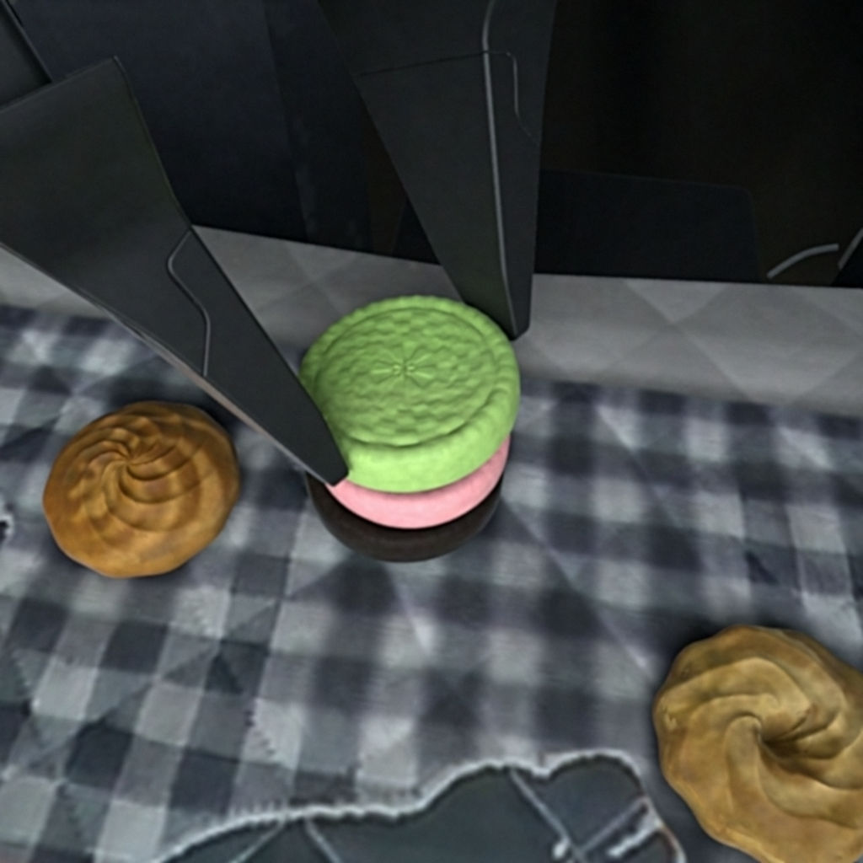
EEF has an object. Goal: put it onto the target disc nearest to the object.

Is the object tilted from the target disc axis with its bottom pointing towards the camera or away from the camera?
Towards
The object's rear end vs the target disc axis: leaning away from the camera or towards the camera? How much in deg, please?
Away, 5 deg
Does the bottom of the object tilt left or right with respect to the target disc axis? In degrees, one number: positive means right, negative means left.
6
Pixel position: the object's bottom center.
x=411, y=404
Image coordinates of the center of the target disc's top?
x=410, y=416
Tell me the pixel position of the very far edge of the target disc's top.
x=406, y=339
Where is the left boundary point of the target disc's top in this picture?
x=311, y=420
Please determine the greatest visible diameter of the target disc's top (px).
197 px
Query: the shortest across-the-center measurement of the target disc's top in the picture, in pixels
163 px
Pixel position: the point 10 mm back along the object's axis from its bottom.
x=403, y=369
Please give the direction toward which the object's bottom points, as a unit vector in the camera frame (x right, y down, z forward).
[0.11, 0.60, 0.79]
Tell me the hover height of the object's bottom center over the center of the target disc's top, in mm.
3.4 mm
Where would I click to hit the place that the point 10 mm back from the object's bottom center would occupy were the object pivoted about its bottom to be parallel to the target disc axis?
x=409, y=372
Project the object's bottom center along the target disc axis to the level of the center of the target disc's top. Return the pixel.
x=411, y=413
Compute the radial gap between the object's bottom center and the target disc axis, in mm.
0.6 mm
